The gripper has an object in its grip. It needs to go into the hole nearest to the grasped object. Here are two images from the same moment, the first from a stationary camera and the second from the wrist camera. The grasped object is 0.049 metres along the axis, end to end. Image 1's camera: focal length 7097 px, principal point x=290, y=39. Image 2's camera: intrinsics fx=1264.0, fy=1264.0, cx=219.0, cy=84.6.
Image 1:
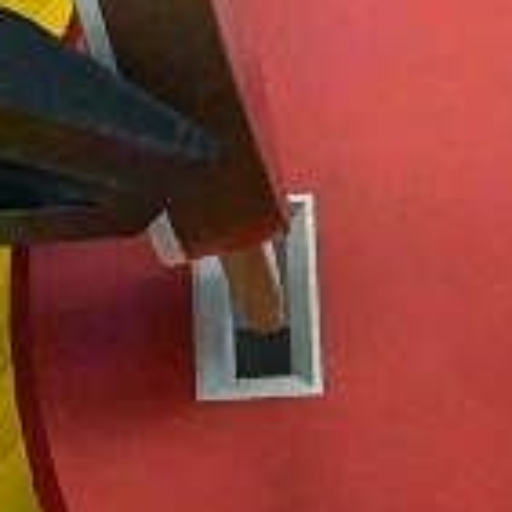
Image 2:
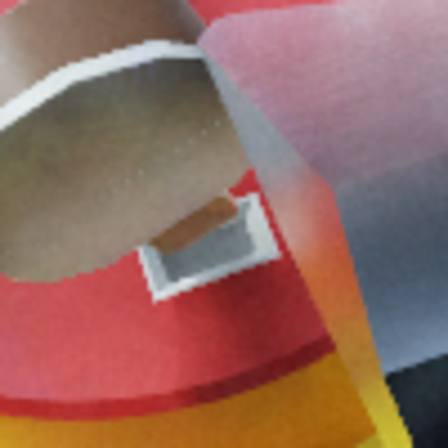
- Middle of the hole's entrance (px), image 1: x=255, y=296
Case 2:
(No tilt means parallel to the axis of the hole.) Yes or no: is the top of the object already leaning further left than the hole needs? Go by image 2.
yes
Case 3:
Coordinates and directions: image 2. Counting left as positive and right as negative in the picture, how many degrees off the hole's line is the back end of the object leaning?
12.5°
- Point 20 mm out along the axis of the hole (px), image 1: x=239, y=174
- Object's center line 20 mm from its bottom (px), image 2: x=140, y=179
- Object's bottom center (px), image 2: x=205, y=229
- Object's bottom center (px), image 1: x=262, y=288
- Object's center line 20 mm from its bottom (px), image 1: x=199, y=106
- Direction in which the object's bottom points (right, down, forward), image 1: [0.19, 0.59, 0.78]
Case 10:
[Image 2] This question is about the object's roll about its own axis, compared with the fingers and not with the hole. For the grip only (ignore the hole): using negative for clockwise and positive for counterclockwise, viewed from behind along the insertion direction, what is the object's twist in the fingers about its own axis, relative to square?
10.5°
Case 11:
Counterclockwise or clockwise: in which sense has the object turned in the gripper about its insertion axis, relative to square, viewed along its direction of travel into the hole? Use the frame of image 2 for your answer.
Counterclockwise
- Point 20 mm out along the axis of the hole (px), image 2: x=177, y=155
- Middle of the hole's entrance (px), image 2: x=205, y=246
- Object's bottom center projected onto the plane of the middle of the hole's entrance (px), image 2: x=209, y=240
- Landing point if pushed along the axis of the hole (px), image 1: x=264, y=304
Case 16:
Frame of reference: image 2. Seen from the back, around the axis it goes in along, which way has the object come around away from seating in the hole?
Counterclockwise
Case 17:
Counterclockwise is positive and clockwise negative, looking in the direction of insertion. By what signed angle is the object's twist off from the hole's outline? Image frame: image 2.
+8.3°
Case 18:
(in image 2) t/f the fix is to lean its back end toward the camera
false
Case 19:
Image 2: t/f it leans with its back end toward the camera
true
